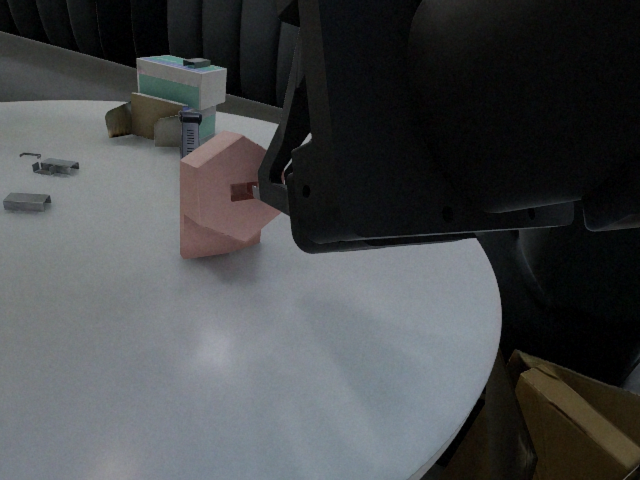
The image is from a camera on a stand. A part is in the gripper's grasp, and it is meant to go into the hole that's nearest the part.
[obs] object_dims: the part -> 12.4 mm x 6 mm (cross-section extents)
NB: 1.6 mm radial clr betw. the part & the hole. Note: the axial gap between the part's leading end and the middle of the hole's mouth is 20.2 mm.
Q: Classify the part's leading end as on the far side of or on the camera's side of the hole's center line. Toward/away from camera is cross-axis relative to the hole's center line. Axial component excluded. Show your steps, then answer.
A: Leading end at (264, 189), hole at (244, 191)
Gap along the axis ≈ 20.2 mm
Pushed straight in, it lands at (244, 180)
Its miss has a component of 4.6 px towards the camera
Scale that way ≈ 1.71 px/mm
Offset = 4.6 / 1.71 = 2.7 mm
=> Camera's side

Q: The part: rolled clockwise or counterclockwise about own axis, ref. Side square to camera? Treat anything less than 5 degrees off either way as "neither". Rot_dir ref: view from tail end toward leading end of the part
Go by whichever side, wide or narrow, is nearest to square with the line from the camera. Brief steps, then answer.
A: Across its leading end, its midline runs from (263, 182) to (264, 195)
Square to the camera, that would run from (266, 183) to (261, 194)
So it's rolled about 33° counterclockwise
=> Counterclockwise

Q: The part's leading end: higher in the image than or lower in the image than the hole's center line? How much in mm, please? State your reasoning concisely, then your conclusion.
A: Leading end at (264, 189), hole at (244, 191)
Gap along the axis ≈ 20.2 mm
Pushed straight in, it lands at (244, 180)
Its miss has a component of 9.9 px up in the image
Scale that way ≈ 1.94 px/mm
Offset = 9.9 / 1.94 = 5.1 mm
=> Higher, 5.1 mm

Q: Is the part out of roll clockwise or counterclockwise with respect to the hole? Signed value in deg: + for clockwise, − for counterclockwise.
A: -6

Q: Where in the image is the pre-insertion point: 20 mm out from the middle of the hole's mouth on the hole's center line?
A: (264, 200)

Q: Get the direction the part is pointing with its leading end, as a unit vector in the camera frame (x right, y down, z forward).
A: [-0.60, -0.33, 0.73]

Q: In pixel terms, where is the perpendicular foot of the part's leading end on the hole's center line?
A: (264, 200)
